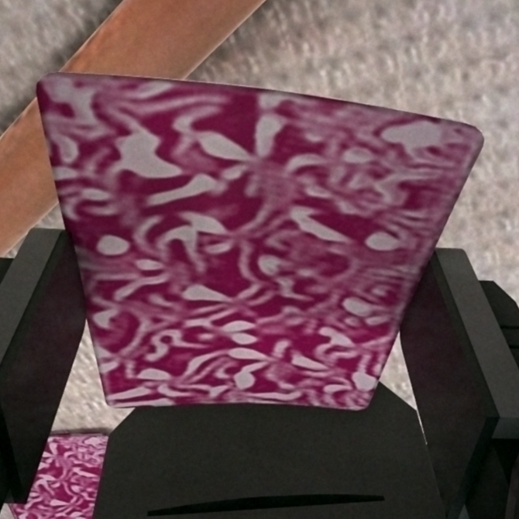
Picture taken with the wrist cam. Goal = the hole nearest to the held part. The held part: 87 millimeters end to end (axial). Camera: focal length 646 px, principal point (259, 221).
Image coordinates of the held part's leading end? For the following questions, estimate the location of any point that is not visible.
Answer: (239, 406)

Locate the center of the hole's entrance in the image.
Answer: (265, 502)

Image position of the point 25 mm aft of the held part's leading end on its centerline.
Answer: (243, 347)

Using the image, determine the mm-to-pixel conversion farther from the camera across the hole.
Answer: 3.7

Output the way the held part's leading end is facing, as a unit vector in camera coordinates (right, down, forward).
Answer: [-0.05, 0.68, 0.73]

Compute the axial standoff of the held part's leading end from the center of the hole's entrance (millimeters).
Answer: 32

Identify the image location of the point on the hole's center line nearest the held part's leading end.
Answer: (253, 417)

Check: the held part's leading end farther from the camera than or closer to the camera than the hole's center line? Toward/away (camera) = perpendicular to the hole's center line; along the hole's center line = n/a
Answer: farther

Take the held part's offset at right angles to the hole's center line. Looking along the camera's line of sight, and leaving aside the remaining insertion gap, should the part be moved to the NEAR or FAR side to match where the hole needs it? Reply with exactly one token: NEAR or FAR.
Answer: NEAR

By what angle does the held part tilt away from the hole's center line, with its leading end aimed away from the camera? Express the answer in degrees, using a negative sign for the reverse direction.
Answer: 15

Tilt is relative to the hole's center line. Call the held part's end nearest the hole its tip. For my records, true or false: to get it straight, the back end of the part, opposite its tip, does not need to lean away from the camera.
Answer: False

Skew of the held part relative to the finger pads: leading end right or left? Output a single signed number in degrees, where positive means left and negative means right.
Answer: -1
